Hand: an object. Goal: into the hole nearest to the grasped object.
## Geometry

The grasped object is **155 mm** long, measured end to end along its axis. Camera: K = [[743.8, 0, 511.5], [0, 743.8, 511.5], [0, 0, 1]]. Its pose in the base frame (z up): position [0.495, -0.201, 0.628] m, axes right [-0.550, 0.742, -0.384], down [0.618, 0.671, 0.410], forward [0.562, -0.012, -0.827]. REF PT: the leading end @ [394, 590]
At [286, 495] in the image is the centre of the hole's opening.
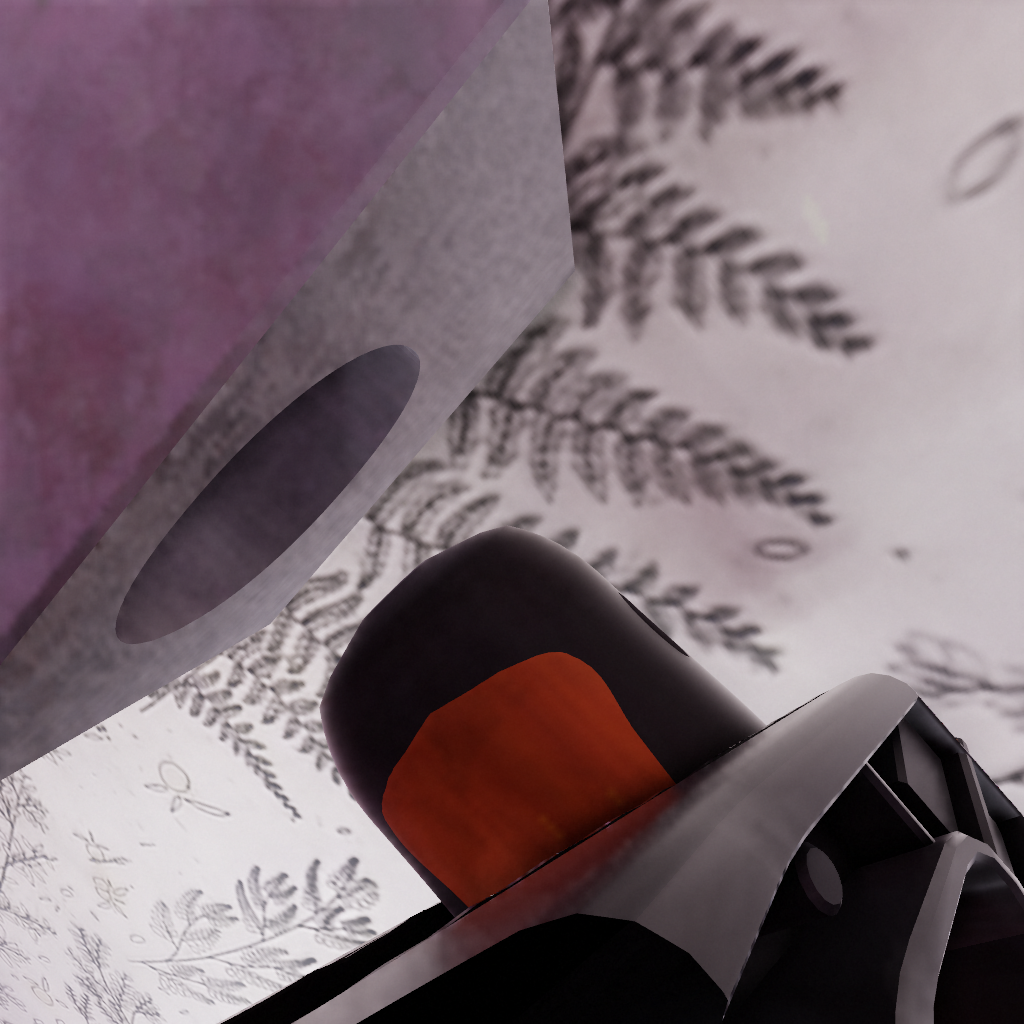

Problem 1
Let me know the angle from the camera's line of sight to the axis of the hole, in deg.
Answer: 76

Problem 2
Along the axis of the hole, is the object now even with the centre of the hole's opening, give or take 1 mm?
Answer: No

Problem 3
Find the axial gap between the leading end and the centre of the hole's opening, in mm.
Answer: 10

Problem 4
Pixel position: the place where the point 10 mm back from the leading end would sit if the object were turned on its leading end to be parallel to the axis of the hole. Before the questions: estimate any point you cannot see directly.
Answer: [501, 687]

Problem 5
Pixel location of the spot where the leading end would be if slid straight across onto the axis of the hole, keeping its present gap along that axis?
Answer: [391, 591]

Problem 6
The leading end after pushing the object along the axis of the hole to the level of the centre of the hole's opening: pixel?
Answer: [292, 497]

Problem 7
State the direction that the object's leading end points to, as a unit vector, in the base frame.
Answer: [-0.05, -1.00, -0.03]

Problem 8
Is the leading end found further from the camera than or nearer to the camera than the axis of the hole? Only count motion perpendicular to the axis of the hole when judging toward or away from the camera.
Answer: Further

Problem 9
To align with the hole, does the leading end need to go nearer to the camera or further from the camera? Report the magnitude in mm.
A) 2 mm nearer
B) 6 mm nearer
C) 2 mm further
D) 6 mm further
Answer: A

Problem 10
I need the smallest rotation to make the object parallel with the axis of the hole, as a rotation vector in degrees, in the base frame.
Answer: [-2, 0, 3]

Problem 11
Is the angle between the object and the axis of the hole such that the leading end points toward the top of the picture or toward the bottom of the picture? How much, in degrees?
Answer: 3° up

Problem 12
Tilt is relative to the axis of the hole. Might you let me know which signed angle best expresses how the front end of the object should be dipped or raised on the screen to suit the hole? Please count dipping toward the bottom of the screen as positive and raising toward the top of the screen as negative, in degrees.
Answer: +3°

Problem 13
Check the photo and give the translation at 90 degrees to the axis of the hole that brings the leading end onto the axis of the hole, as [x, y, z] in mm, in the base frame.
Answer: [-1.1, 0.0, 1.3]

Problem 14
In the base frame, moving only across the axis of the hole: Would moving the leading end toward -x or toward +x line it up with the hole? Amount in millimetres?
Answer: 1 mm -x
